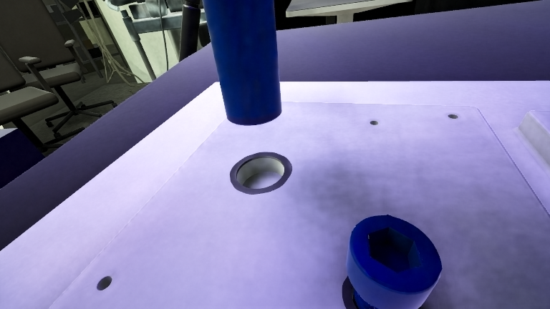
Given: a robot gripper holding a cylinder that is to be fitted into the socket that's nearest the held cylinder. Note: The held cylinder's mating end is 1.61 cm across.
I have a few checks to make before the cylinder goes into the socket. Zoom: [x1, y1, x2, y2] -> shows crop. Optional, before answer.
[90, 0, 370, 280]
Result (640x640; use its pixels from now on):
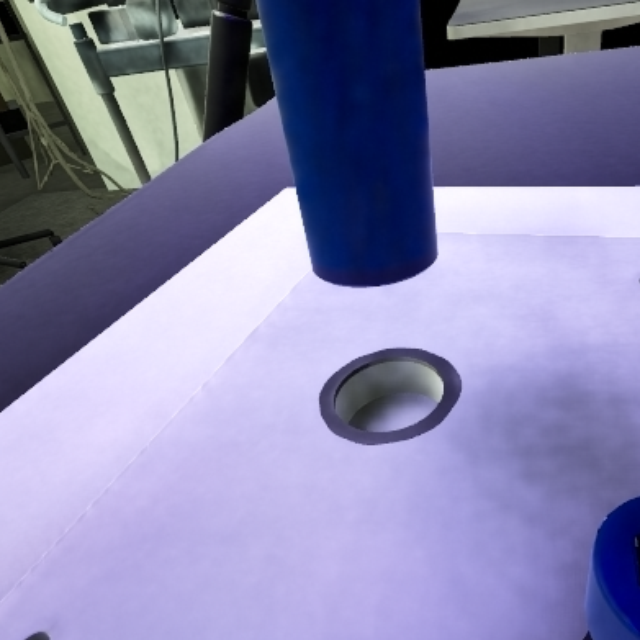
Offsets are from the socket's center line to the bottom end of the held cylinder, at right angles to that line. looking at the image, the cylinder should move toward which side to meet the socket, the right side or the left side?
the left side
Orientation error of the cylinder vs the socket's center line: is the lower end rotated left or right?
Left
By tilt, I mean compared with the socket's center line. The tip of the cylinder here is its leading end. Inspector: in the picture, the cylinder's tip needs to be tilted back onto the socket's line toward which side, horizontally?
Right
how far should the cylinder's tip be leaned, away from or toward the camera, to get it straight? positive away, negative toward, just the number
+5°
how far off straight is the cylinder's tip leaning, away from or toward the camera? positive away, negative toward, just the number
-5°
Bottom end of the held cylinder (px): (375, 261)
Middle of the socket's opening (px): (388, 391)
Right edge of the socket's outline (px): (442, 379)
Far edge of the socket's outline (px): (381, 358)
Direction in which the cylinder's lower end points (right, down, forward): [0.09, 0.84, 0.54]
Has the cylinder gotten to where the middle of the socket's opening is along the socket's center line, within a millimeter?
No
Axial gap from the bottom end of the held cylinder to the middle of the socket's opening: 22.5 mm
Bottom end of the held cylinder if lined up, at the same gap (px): (359, 262)
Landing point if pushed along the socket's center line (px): (402, 391)
